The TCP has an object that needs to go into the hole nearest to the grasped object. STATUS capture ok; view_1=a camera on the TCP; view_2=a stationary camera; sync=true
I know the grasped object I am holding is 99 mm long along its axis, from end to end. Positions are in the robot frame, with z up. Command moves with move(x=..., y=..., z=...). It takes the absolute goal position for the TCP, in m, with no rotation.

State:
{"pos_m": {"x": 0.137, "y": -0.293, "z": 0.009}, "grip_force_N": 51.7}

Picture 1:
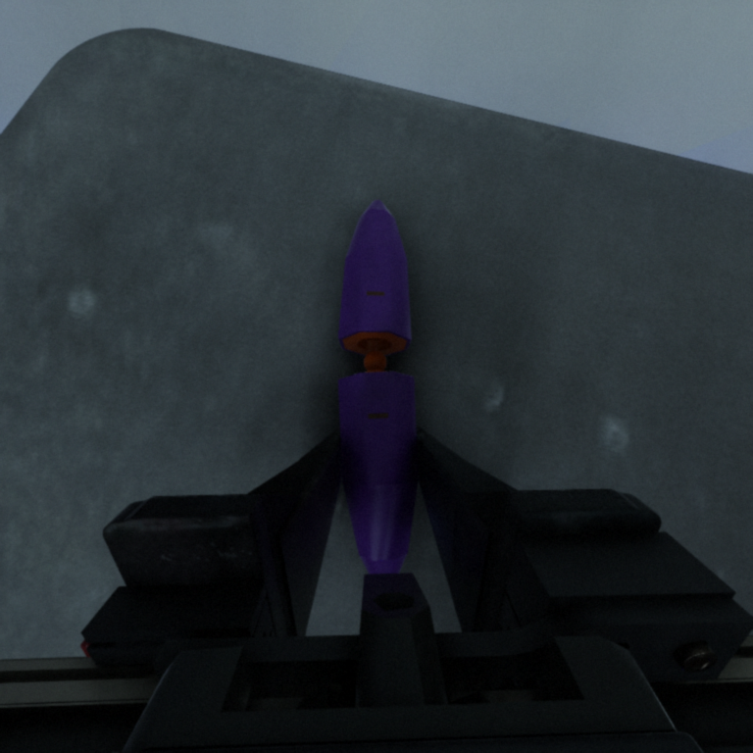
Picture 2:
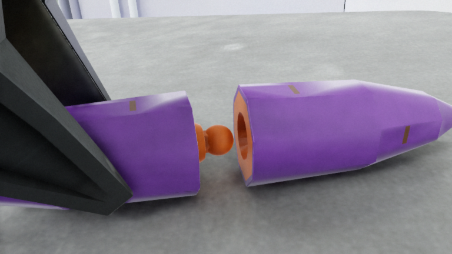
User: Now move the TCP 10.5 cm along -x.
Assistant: move(x=0.032, y=-0.293, z=0.009)
